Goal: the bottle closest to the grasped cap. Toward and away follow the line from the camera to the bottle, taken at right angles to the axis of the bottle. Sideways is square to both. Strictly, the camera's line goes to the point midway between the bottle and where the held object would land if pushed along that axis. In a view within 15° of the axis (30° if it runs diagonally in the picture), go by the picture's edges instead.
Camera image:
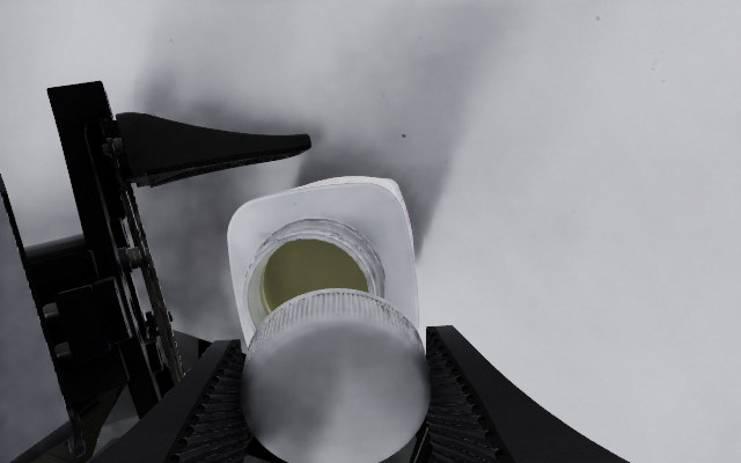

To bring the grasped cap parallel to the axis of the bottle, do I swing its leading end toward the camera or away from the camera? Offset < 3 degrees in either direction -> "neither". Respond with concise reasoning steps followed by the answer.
Leading end at (336, 368)
10 mm back along its center line: (337, 397)
If it were straight, that would be at (330, 385)
The difference has a component of 8.3 px away from the camera
At about 4.7 px/mm, that's 8.3 / 4.7 = 1.8 mm
Its tail end leans asin(1.8 / 10) = 10° that way, so its leading end points toward the camera
So: away

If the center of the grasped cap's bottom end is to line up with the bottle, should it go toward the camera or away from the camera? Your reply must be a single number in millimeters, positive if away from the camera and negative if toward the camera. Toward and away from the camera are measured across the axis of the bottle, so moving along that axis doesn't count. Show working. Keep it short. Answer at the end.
Leading end at (336, 368), bottle at (308, 299)
Gap along the axis ≈ 23.2 mm
Pushed straight on, it lands at (346, 336)
Its miss has a component of 16.4 px away from the camera
Scale that way ≈ 3.68 px/mm
Offset = 16.4 / 3.68 = 4.5 mm
So: -4.5

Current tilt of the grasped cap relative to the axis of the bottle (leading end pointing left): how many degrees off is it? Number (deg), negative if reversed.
+13
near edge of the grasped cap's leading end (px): (377, 295)
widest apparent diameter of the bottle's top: 135 px
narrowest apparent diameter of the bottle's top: 130 px
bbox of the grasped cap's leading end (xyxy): [246, 288, 425, 438]
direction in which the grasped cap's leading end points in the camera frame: [-0.07, -0.36, 0.93]
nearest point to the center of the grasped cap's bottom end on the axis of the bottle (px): (291, 324)
